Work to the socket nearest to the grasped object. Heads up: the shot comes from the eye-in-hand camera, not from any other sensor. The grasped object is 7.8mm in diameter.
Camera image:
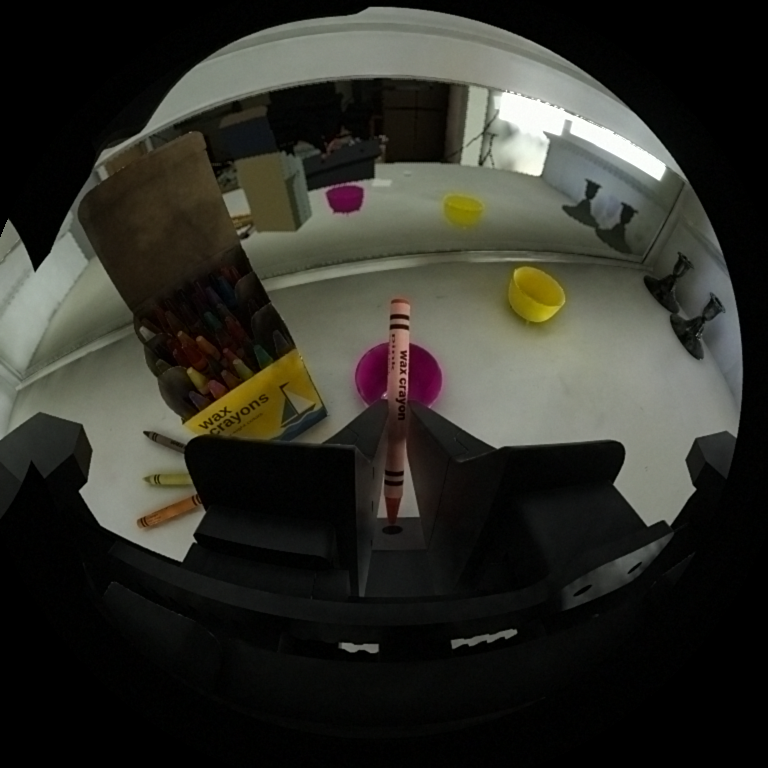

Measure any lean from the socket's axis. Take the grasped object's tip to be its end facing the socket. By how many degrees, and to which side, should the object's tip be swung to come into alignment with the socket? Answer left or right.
5 degrees, right

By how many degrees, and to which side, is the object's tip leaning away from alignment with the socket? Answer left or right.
5 degrees, left

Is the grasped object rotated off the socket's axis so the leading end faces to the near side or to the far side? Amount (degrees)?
1 deg to the far side

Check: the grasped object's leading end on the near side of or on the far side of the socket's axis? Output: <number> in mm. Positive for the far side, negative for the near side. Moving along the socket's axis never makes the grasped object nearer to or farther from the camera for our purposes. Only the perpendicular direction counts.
-3.8

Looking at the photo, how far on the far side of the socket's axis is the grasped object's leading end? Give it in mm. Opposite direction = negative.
-3.8
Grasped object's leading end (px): [391, 523]
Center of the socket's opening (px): [392, 529]
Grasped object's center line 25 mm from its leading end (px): [394, 467]
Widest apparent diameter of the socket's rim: 21 px
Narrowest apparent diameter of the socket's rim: 9 px
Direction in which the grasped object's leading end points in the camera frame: [-0.04, 1.00, -0.03]
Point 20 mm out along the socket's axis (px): [389, 488]
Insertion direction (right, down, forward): [0.06, 1.00, -0.04]
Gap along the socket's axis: 5.2 mm
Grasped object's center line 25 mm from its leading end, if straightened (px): [388, 467]
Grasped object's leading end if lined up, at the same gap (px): [391, 519]
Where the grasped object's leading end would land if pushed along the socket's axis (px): [392, 533]
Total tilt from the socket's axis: 5 deg
